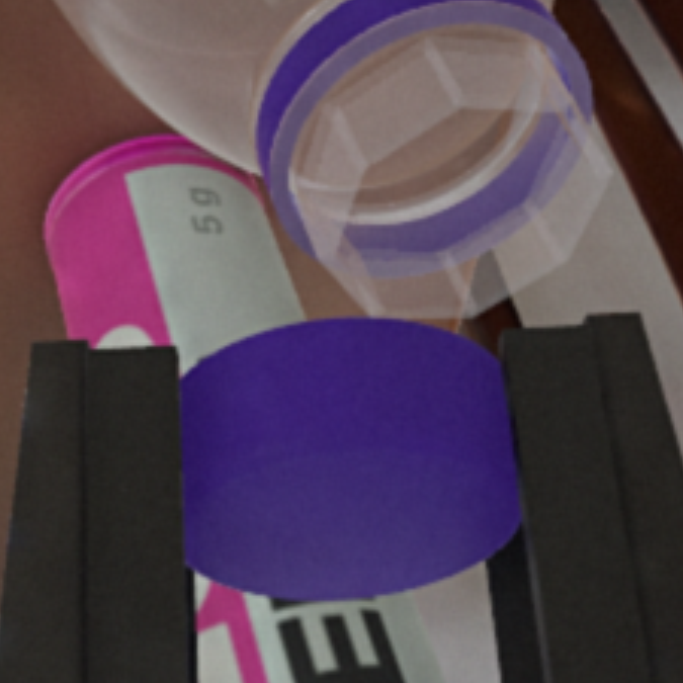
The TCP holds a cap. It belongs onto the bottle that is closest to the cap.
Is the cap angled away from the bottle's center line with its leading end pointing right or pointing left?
Right

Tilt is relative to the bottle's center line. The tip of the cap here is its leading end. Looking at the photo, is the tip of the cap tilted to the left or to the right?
To the right.

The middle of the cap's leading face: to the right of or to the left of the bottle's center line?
Left

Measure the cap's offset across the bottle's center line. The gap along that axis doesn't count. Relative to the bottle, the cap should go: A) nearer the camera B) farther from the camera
A

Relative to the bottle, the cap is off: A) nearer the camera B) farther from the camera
B

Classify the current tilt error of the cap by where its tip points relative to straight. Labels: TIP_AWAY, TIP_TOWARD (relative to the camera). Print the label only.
TIP_TOWARD

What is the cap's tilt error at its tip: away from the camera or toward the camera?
The tip is off by 3.9° toward the camera.

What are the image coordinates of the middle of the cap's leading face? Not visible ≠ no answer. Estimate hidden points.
(337, 417)

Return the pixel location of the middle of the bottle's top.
(467, 215)

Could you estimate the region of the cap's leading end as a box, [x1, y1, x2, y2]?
[161, 315, 513, 499]

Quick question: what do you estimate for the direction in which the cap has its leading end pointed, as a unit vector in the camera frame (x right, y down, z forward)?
[-0.07, -0.83, 0.55]

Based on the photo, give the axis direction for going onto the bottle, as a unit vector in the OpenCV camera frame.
[-0.27, -0.72, 0.64]

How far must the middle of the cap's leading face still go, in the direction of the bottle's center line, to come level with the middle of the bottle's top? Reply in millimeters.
6 mm

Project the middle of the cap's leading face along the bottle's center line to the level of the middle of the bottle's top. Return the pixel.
(318, 368)
